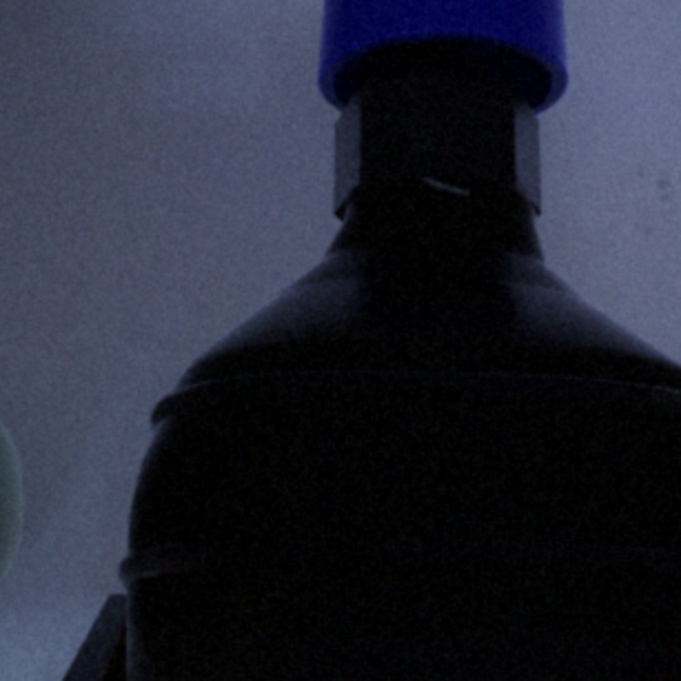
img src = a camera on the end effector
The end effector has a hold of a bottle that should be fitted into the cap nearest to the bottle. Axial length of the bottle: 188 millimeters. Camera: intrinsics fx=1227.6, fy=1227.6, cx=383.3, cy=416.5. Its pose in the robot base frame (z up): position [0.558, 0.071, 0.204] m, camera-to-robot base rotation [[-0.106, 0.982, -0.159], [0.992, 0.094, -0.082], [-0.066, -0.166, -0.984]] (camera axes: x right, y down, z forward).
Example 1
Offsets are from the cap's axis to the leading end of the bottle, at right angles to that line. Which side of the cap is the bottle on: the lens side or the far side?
the far side

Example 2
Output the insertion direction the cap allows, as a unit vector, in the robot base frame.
[-1.00, -0.09, 0.03]

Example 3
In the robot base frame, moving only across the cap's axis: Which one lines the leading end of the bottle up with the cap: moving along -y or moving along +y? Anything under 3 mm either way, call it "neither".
neither

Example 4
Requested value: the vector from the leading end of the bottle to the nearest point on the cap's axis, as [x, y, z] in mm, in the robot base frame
[0.1, 0.8, 5.4]

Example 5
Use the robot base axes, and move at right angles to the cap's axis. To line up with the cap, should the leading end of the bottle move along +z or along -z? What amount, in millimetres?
5.4 mm +z

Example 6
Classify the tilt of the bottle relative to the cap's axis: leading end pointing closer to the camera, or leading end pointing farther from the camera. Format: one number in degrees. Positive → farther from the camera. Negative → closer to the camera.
7

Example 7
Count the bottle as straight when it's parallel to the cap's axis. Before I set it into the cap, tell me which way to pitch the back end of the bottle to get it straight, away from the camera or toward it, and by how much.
Away from the camera by 7°
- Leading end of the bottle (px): (436, 121)
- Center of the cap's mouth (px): (441, 88)
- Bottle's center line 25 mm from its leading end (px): (436, 295)
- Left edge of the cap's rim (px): (332, 88)
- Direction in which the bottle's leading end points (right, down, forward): [0.01, -0.96, 0.27]
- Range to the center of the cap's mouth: 16.6 cm
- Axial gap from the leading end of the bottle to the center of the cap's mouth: 2.4 mm
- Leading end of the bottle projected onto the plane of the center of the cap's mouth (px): (436, 104)
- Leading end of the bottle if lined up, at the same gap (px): (441, 105)
